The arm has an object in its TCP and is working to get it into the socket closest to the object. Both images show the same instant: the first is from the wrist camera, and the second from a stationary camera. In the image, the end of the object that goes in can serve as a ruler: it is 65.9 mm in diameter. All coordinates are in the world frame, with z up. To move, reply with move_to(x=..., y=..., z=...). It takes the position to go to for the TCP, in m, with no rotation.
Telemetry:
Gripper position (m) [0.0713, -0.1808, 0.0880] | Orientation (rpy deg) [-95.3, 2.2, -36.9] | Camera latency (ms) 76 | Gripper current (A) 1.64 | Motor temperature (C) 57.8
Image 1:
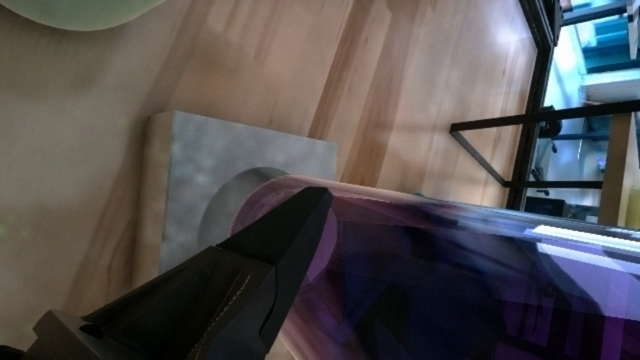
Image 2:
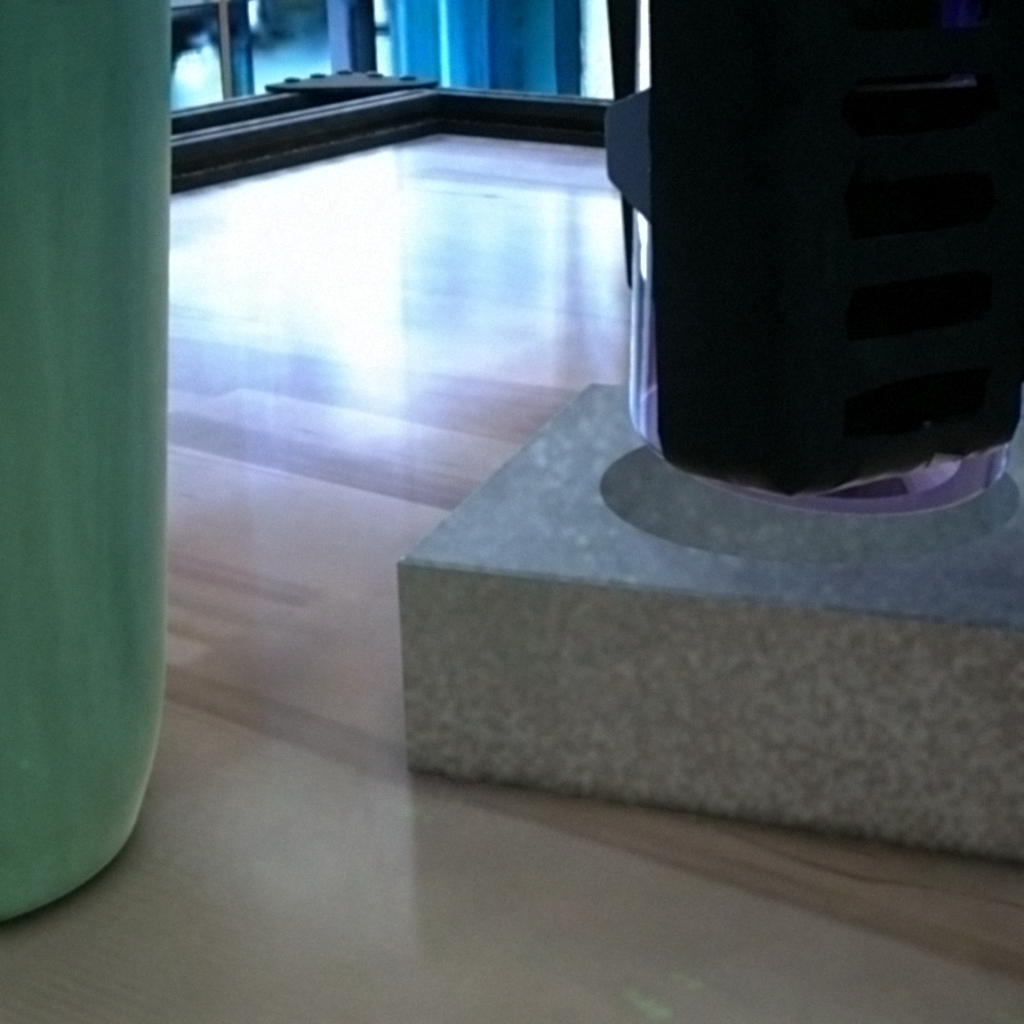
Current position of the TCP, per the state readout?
[0.0713, -0.1808, 0.0880]

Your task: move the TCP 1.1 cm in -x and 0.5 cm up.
move_to(x=0.0603, y=-0.1808, z=0.0930)

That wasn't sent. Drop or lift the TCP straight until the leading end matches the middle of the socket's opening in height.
move_to(x=0.0713, y=-0.1808, z=0.0823)
